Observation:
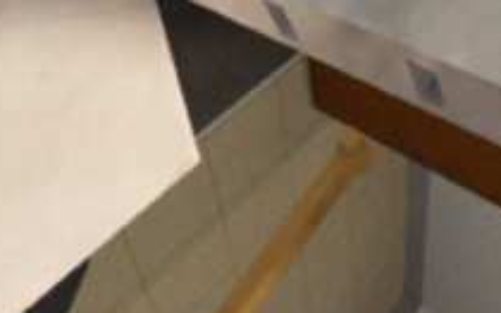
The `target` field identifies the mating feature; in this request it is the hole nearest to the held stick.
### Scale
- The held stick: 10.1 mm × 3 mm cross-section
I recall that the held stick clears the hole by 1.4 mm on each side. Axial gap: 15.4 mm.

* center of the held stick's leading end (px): (364, 142)
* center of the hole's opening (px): (426, 85)
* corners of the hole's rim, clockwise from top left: (405, 59), (434, 71), (446, 110), (418, 98)
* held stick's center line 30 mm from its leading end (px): (255, 288)
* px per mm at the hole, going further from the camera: 2.1
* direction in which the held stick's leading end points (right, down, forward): [0.61, -0.75, 0.24]
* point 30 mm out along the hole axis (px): (330, 223)
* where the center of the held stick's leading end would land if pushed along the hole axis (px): (412, 74)
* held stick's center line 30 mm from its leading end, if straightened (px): (258, 291)
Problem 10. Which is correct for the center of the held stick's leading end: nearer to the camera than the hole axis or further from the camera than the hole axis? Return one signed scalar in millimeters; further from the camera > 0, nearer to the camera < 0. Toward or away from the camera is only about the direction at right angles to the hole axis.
-0.6
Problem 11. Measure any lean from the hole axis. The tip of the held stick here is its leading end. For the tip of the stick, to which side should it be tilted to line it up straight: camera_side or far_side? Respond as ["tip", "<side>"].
["tip", "far_side"]
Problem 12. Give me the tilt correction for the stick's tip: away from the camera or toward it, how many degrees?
Away from the camera, 4°
